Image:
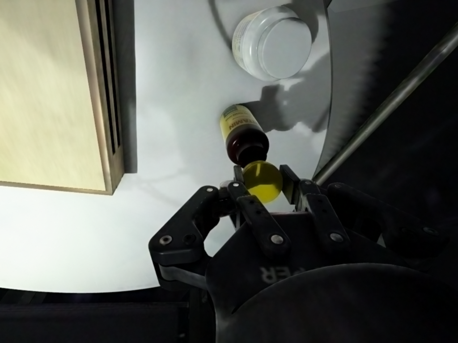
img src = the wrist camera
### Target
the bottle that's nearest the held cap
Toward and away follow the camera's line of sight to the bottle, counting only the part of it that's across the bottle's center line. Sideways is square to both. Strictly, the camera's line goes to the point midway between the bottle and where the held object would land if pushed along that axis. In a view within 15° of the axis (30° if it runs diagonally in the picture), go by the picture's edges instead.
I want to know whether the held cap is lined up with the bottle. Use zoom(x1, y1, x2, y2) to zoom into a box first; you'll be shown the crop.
zoom(200, 120, 300, 220)
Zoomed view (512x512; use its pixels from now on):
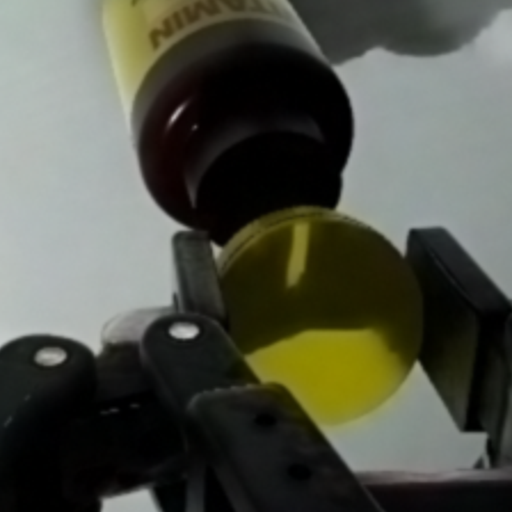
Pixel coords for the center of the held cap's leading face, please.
(303, 307)
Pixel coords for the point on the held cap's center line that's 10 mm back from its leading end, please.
(313, 320)
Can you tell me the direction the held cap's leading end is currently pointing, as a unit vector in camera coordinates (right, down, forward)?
[-0.02, -0.19, 0.98]
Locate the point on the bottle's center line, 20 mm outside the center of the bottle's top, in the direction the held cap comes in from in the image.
(293, 253)
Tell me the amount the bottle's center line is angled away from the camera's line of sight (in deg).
37
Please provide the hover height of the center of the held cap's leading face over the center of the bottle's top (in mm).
27
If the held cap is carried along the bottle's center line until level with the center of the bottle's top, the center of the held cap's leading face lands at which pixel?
(270, 227)
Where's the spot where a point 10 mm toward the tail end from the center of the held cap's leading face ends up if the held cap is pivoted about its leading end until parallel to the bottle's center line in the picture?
(318, 342)
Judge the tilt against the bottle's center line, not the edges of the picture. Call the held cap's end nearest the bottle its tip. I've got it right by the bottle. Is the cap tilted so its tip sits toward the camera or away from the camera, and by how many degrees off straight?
Tip away from the camera, 28°
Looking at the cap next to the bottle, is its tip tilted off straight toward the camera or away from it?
Its tip is tilted off away from the camera.
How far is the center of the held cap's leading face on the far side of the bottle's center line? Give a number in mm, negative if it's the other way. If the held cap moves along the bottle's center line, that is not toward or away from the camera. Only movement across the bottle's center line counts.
+8
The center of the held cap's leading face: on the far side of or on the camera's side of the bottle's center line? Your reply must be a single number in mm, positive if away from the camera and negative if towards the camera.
+8
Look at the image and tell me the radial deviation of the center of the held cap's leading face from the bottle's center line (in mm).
8
